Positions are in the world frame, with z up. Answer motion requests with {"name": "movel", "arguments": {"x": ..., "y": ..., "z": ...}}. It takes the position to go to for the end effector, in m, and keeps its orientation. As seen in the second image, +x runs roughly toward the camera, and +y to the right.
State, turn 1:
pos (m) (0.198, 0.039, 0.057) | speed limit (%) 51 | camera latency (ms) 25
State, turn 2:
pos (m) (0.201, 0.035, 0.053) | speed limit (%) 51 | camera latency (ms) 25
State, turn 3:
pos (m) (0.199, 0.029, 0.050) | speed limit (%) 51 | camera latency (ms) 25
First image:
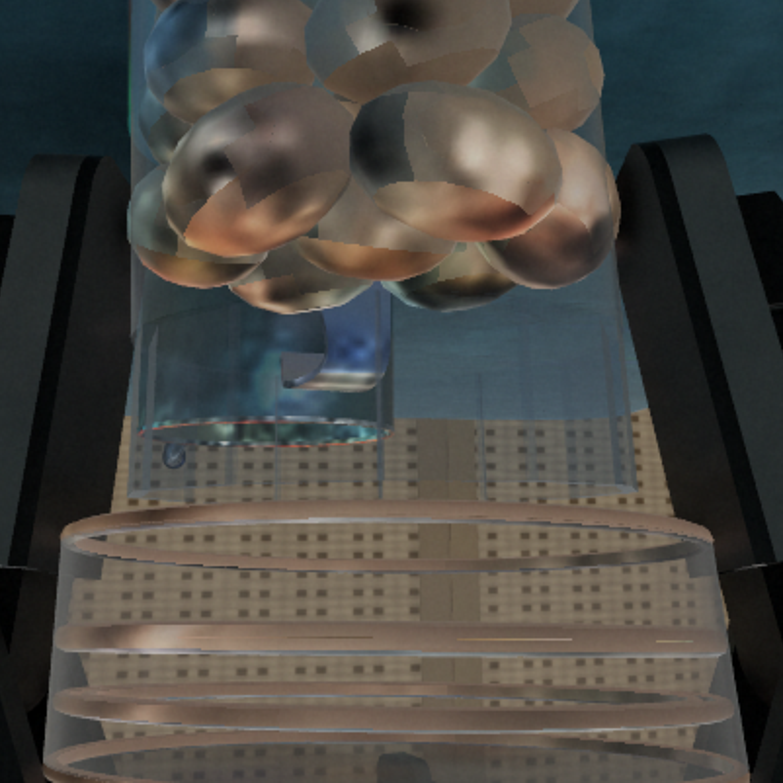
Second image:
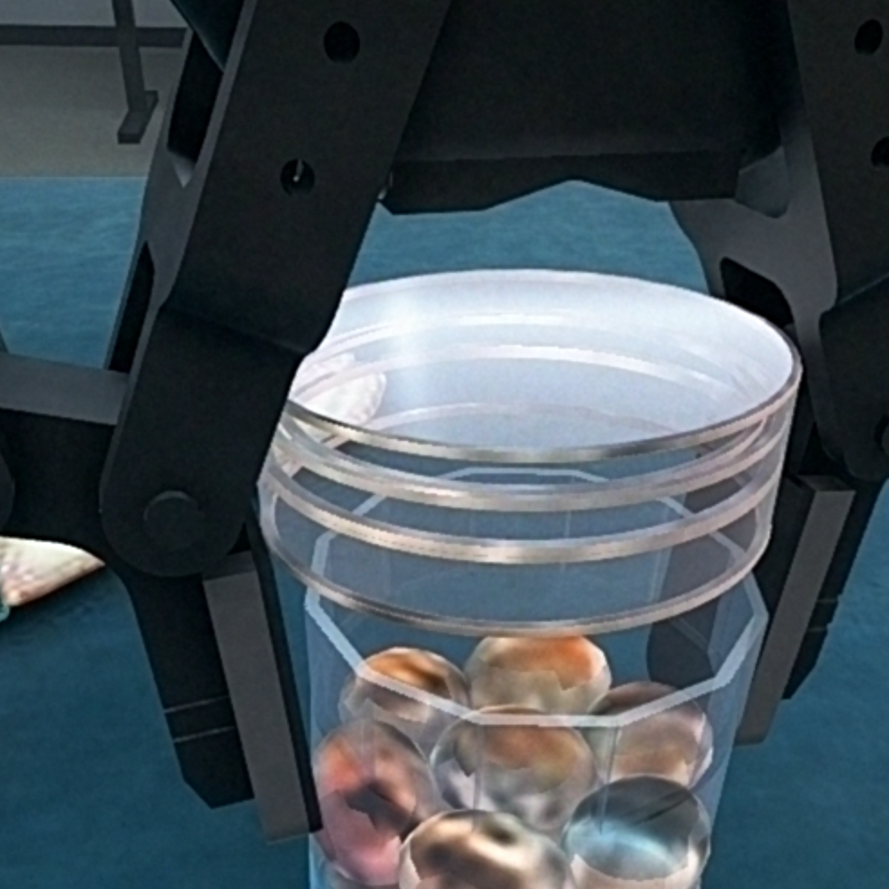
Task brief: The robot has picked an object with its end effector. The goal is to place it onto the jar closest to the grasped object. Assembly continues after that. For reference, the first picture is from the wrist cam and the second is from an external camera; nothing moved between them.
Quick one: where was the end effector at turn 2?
(0.201, 0.035, 0.053)
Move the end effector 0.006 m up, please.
{"name": "movel", "arguments": {"x": 0.199, "y": 0.029, "z": 0.056}}
